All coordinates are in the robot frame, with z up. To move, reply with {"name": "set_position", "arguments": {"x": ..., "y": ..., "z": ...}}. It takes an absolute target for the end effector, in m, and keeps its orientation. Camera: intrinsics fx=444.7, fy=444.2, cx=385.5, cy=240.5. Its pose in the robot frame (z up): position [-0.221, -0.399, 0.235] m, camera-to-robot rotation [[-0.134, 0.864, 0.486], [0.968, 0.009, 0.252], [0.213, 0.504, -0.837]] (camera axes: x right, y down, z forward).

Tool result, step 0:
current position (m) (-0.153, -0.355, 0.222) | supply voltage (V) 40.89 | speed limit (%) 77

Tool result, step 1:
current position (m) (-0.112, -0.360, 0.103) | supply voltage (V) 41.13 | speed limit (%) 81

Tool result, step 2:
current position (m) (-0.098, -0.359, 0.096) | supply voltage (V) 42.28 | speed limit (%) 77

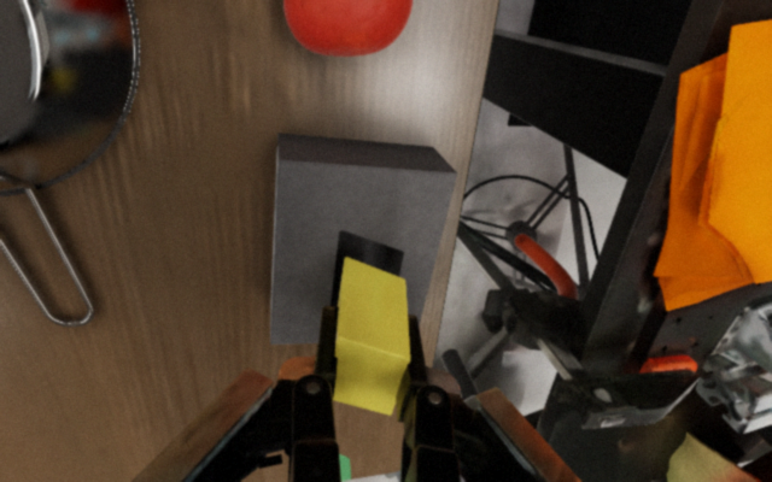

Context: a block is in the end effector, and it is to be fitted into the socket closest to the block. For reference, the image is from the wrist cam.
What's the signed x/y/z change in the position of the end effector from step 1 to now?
(0.014, 0.001, -0.007)
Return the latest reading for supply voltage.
42.28 V
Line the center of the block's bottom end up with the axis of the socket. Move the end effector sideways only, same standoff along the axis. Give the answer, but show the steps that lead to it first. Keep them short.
Now at (-0.098, -0.359, 0.096)
Move by (-0.005, -0.001, 0.000)
x: -0.098 - 0.005 = -0.103
y: -0.359 - 0.001 = -0.360
z: 0.096 + 0.000 = 0.096
=> {"name": "set_position", "arguments": {"x": -0.103, "y": -0.360, "z": 0.096}}
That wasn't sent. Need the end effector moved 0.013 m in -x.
{"name": "set_position", "arguments": {"x": -0.111, "y": -0.359, "z": 0.096}}
